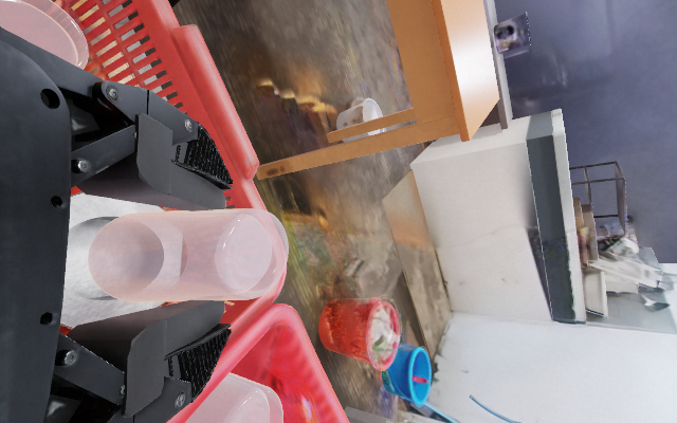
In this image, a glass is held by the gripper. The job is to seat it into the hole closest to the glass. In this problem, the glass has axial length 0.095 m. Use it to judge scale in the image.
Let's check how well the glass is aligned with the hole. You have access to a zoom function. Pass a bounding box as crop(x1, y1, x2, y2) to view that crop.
crop(10, 103, 330, 423)
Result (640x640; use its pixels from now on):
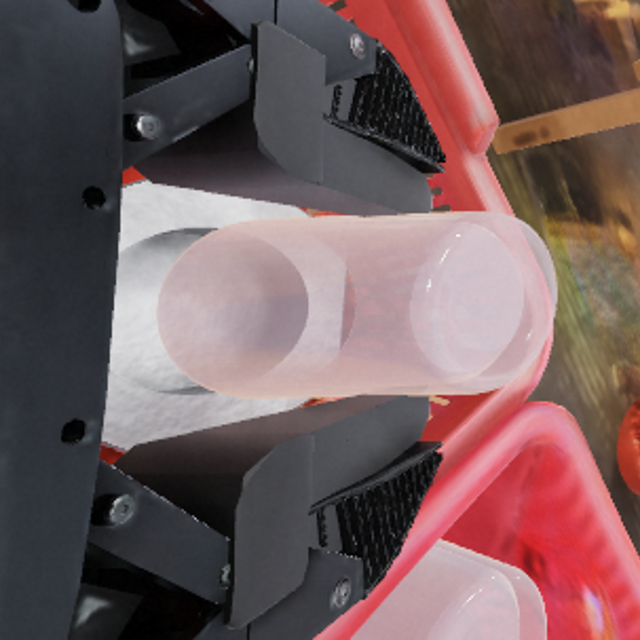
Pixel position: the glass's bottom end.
(270, 306)
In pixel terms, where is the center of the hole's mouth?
(209, 309)
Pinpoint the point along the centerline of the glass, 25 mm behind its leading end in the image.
(323, 306)
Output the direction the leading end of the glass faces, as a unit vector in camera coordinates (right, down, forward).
[-0.90, 0.07, 0.43]
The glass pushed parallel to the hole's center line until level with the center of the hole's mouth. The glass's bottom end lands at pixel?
(220, 308)
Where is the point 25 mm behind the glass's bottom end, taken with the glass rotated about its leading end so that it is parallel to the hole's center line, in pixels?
(309, 305)
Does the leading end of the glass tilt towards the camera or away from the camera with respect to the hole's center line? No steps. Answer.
Towards
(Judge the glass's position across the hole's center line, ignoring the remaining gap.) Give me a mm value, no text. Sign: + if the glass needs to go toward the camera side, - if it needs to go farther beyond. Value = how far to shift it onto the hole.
3.3
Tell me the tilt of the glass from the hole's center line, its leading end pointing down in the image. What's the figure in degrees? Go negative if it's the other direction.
-1
